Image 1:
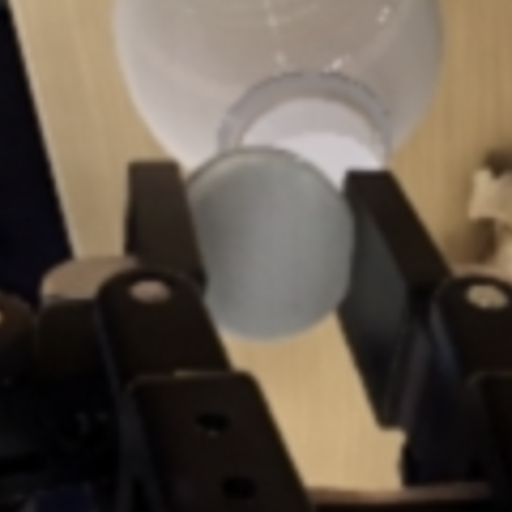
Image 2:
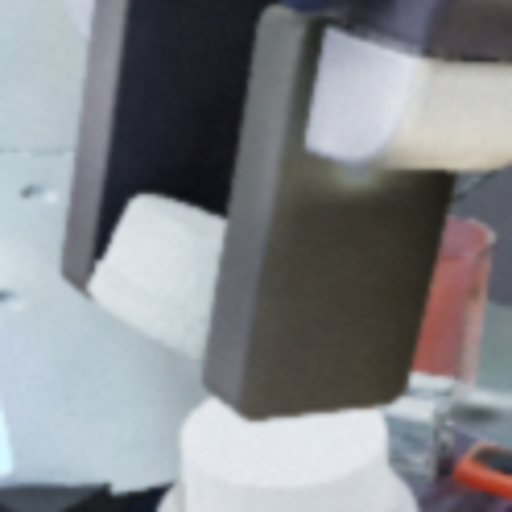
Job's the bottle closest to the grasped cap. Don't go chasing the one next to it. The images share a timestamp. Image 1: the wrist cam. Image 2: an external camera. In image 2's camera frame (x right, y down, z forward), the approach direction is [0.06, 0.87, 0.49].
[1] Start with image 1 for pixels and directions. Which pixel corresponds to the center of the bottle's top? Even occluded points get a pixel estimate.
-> [313, 191]
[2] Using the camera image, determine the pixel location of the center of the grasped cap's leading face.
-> [255, 238]
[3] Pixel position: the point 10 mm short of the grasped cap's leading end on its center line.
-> [266, 250]
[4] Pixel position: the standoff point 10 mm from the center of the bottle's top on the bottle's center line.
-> [321, 232]
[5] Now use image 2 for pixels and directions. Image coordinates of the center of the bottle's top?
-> [282, 430]
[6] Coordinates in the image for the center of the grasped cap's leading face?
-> [207, 338]
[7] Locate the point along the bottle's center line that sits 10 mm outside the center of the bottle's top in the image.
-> [278, 347]
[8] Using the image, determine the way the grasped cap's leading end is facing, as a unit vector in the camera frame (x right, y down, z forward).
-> [-0.40, 0.89, 0.21]
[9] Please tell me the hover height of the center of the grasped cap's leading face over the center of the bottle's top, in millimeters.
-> 8.3 mm
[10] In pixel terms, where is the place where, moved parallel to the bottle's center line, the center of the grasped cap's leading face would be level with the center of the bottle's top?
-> [212, 404]
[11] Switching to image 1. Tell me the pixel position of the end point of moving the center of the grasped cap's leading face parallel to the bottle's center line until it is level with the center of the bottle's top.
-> [250, 203]
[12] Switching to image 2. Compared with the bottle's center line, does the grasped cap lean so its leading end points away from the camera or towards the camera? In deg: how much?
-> Towards, 16 degrees
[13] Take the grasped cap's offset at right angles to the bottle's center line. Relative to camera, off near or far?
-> Far
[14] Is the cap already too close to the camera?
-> No
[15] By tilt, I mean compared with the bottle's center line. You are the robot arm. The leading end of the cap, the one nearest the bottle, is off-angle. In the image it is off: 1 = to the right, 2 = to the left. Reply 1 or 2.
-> 2
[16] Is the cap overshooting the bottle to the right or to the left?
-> left
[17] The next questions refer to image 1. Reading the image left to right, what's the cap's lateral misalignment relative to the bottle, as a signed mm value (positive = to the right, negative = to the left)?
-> -9.9 mm
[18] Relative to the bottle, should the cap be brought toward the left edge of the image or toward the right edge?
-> It should be brought toward the right edge.
